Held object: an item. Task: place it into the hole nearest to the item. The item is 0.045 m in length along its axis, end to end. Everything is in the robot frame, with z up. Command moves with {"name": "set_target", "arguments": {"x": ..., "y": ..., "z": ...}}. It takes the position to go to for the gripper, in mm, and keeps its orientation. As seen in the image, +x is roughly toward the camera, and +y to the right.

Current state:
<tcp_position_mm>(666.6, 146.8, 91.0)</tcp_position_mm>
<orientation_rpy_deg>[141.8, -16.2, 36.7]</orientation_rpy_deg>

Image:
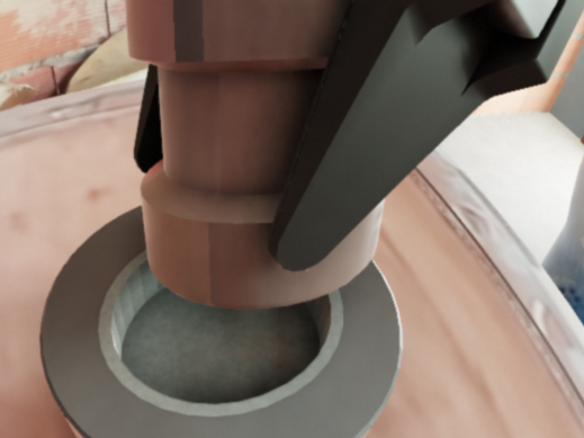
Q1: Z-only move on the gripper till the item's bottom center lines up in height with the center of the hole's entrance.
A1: {"name": "set_target", "arguments": {"x": 666.6, "y": 146.8, "z": 80.2}}
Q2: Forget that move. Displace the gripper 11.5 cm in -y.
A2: {"name": "set_target", "arguments": {"x": 666.6, "y": 31.8, "z": 91.0}}
